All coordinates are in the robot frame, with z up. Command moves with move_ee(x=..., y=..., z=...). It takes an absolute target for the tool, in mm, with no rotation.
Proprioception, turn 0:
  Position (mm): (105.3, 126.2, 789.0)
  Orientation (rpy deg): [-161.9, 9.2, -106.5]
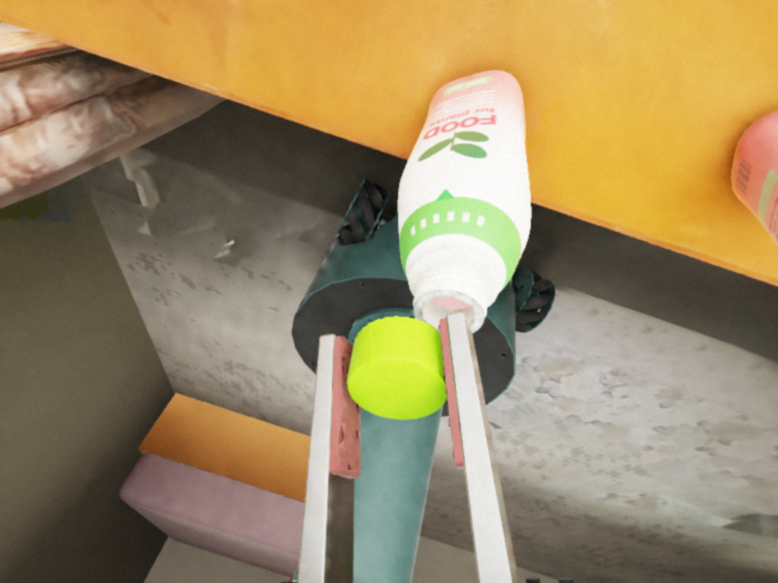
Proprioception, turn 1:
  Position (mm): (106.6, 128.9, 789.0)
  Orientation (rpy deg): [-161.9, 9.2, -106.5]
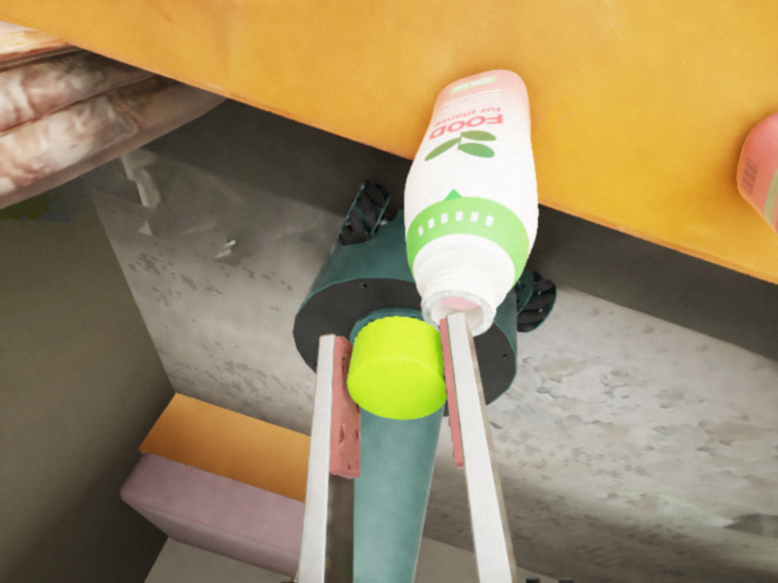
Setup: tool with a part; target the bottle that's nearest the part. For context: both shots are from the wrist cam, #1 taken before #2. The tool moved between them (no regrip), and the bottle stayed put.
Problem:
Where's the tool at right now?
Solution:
(106.6, 128.9, 789.0)
